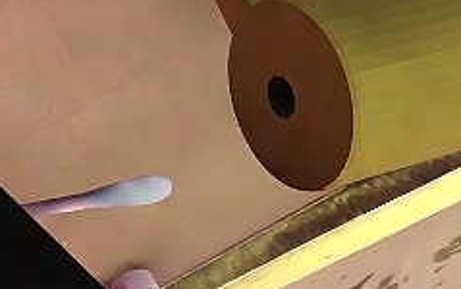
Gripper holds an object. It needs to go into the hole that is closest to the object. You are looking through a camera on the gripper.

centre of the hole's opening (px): [280, 97]
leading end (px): [172, 184]
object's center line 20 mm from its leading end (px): [38, 208]
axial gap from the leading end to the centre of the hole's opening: 15.1 mm
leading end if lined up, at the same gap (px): [180, 123]
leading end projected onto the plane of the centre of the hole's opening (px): [264, 159]
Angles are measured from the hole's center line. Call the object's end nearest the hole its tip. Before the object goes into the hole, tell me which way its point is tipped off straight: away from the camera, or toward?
Toward
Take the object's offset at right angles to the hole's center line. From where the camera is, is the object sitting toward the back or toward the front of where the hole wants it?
back
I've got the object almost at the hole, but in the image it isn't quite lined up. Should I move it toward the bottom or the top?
top
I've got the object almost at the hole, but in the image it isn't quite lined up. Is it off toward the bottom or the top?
bottom
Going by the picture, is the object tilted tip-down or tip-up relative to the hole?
tip-down
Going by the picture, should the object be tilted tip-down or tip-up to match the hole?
tip-up
